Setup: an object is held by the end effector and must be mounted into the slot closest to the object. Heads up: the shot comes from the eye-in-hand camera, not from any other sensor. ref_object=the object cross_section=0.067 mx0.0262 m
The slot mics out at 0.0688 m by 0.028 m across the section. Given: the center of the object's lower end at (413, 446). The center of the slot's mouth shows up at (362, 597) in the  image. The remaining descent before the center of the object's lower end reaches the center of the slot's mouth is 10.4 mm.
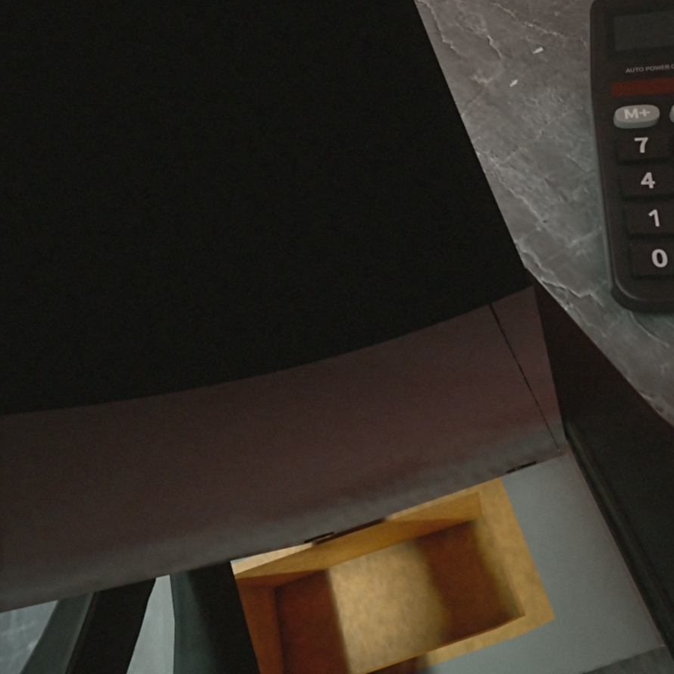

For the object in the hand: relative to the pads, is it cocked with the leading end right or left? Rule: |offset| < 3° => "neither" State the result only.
neither
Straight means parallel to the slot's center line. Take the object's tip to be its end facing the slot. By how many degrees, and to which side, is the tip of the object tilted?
9° to the right
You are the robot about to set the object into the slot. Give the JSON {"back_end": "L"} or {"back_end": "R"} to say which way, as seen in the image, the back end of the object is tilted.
{"back_end": "L"}
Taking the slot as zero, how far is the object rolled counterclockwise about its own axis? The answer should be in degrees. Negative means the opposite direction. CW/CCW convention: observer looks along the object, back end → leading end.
-1
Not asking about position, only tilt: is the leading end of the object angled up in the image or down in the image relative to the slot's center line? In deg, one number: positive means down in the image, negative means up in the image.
-11
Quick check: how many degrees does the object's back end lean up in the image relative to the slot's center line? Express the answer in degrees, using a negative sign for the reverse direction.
-11
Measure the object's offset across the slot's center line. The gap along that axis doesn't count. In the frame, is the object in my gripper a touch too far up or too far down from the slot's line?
up
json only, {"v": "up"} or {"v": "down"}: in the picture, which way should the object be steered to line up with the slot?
{"v": "down"}
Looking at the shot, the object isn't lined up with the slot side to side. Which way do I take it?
Left
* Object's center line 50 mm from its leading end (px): (326, 427)
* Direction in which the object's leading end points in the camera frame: [0.32, 0.34, 0.89]
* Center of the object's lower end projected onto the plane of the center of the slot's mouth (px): (418, 457)
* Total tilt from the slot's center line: 14°
